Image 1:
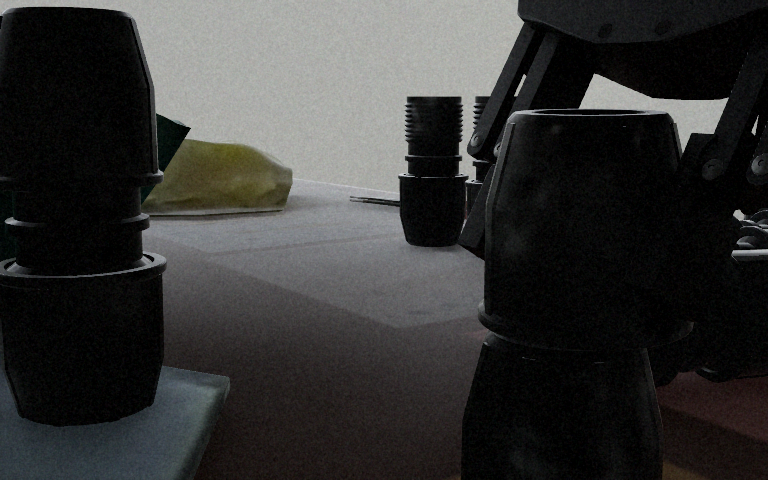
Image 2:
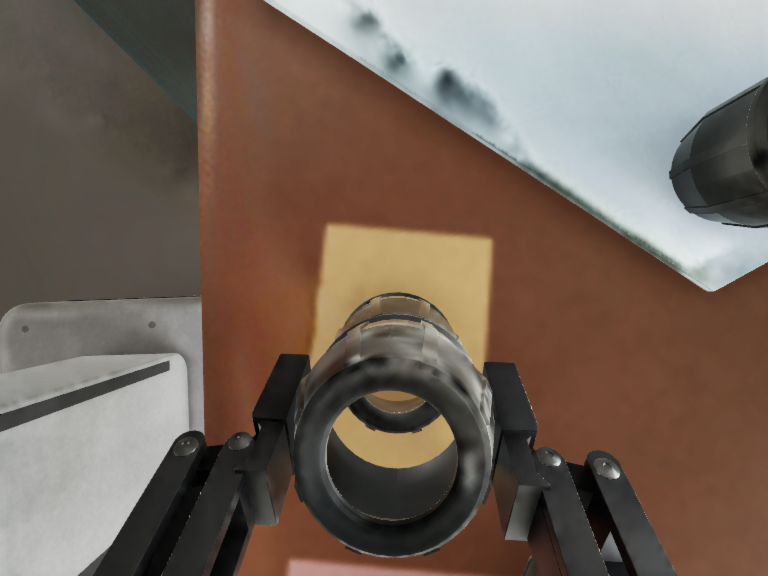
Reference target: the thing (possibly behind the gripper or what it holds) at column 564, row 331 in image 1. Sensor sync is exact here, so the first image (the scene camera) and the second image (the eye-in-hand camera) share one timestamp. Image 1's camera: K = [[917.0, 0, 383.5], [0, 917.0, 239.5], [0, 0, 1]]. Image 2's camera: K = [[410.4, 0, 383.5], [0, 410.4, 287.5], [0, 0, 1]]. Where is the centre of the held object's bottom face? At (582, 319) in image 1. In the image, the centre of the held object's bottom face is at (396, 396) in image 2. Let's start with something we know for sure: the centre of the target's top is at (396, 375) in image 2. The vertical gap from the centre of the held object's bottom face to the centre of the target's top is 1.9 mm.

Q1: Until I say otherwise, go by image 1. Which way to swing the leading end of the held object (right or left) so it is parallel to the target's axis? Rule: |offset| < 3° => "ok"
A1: ok
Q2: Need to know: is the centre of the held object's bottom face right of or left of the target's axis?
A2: Right
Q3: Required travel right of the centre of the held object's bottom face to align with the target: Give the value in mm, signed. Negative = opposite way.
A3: -3.9
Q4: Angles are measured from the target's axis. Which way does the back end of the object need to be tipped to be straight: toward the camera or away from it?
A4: The back end needs to be tipped away from the camera.
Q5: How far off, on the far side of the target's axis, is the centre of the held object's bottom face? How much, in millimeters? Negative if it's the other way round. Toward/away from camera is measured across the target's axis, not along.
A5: 4.1
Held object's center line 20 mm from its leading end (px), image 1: (585, 231)
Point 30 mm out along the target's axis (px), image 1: (568, 195)
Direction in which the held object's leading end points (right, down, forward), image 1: [0.01, 0.98, 0.18]
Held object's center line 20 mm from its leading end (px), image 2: (394, 416)
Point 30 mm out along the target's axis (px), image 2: (396, 404)
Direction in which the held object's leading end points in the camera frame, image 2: [0.05, 0.03, 1.00]
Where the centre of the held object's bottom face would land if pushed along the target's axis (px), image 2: (396, 394)
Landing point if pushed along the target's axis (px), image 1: (582, 327)
